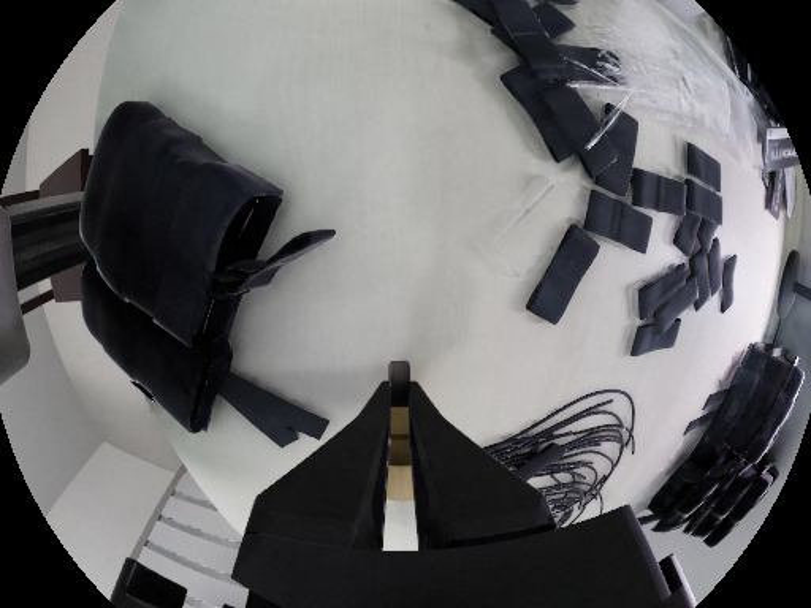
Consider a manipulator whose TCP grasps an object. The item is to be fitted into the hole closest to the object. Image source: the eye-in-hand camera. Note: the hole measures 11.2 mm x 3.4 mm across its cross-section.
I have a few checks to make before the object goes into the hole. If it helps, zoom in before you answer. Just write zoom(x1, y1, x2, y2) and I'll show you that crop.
zoom(320, 310, 480, 470)
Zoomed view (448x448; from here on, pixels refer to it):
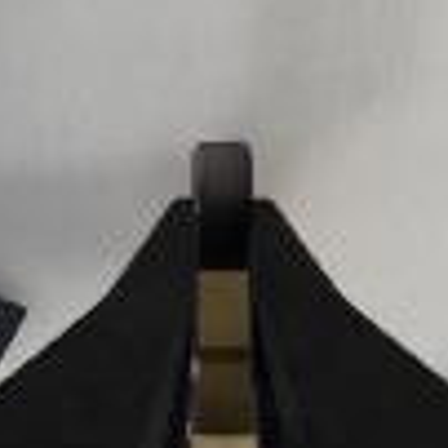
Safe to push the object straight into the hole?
Not yet. Tilt the object's rear end 12.4° toward the camera, pivoting on its leading end. Turn it 2.5° counterclockwise, as seen from its rear end. Shift the object 3.0 mm toward the camera. Then push it straight in.
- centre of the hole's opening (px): (226, 354)
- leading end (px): (223, 269)
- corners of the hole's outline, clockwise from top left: (190, 347), (261, 346), (262, 361), (189, 363)
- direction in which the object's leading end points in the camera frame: [0.01, 0.99, 0.14]
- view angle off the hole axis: 43.0°
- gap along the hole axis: 15.6 mm
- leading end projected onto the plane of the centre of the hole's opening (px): (224, 341)
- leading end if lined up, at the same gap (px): (224, 282)
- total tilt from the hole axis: 12.4°
